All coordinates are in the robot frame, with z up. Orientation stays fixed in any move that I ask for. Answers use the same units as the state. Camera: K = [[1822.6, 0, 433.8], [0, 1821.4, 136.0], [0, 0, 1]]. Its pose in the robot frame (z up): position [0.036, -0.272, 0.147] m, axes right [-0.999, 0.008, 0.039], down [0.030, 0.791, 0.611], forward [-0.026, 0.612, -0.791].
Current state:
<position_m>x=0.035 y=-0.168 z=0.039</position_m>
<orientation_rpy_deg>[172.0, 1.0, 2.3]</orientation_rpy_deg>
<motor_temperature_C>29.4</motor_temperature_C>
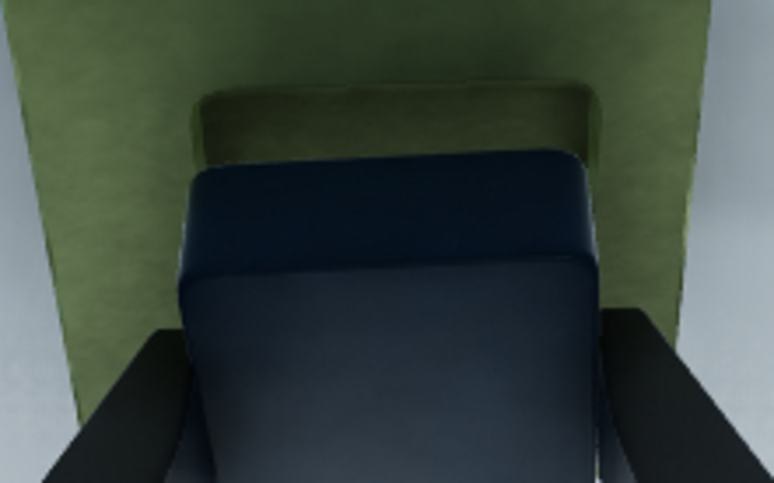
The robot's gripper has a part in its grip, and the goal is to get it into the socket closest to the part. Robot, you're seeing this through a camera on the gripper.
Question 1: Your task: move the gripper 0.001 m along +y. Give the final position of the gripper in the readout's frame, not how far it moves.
x=0.035 y=-0.167 z=0.039
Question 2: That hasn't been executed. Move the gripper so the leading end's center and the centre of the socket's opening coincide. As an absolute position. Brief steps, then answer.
Now at x=0.035 y=-0.168 z=0.039
Move by x=0.000 y=0.000 z=-0.006
x: 0.035 + 0.000 = 0.035
y: -0.168 + 0.000 = -0.168
z: 0.039 - 0.006 = 0.033
So: x=0.035 y=-0.168 z=0.033
